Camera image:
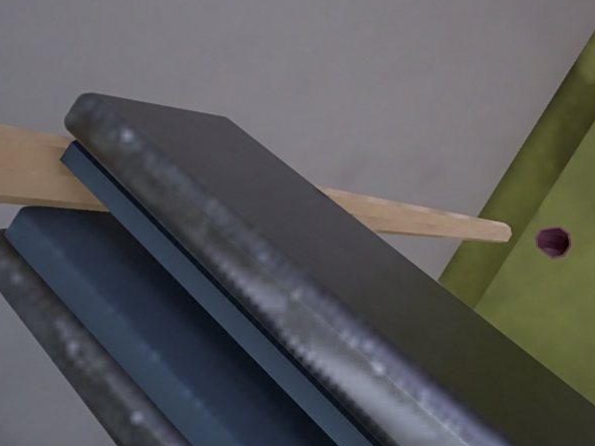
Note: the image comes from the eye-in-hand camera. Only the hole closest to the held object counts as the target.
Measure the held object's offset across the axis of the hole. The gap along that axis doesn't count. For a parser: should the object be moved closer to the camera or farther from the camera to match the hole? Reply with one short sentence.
It should be moved closer to the camera.
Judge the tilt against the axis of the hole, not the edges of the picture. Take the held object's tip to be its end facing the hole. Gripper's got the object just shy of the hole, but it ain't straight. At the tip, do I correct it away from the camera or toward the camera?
Toward
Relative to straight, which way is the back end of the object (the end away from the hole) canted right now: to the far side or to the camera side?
Camera side
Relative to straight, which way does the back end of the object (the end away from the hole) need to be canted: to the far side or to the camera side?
Far side
